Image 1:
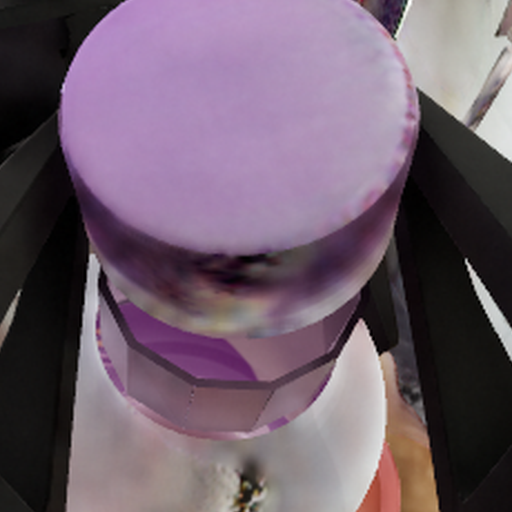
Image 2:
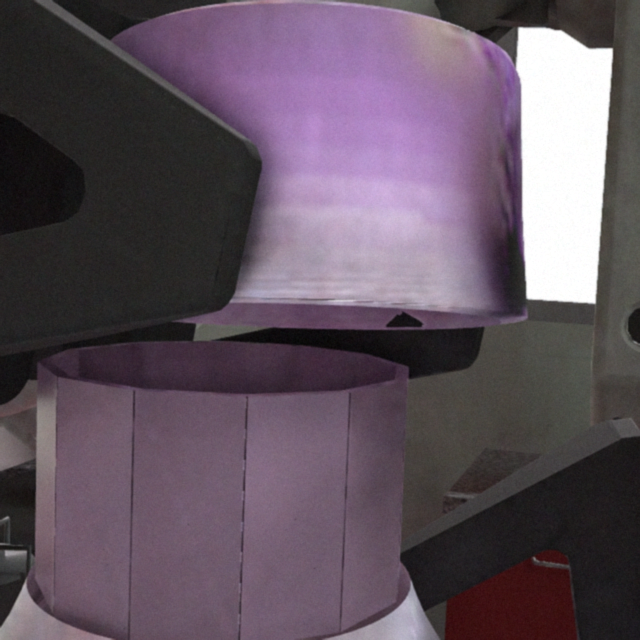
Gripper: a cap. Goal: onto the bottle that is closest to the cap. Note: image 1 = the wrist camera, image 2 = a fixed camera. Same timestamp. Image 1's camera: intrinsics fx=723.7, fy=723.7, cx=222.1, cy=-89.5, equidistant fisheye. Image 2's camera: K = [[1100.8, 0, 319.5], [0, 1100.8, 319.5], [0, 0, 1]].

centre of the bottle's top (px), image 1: (237, 265)
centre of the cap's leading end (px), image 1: (239, 192)
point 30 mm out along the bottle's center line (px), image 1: (266, 152)
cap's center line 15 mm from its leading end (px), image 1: (239, 142)
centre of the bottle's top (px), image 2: (227, 363)
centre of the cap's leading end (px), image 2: (301, 318)
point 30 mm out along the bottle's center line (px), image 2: (236, 99)
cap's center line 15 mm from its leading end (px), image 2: (305, 183)
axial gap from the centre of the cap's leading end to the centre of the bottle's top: 6 mm
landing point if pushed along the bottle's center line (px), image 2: (299, 373)
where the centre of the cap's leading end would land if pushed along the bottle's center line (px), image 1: (235, 213)

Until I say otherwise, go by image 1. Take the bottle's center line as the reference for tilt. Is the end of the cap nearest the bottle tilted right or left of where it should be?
right

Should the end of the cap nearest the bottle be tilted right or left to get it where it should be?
left

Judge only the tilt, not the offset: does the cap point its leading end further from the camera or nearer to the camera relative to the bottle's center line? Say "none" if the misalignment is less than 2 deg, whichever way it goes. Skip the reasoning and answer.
further

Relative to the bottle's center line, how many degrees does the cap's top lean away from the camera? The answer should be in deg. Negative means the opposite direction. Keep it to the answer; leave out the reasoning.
-7.3

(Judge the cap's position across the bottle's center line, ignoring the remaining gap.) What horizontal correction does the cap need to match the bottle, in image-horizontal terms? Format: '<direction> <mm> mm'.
right 2 mm

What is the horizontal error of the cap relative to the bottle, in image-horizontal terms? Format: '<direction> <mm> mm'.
left 2 mm

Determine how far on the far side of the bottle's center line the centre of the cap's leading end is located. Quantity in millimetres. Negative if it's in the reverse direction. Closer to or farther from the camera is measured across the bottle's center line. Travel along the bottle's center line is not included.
10

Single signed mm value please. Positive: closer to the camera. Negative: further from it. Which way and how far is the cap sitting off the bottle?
-10

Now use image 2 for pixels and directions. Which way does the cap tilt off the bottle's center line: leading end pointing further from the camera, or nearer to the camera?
nearer

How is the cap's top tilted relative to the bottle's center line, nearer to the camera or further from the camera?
further
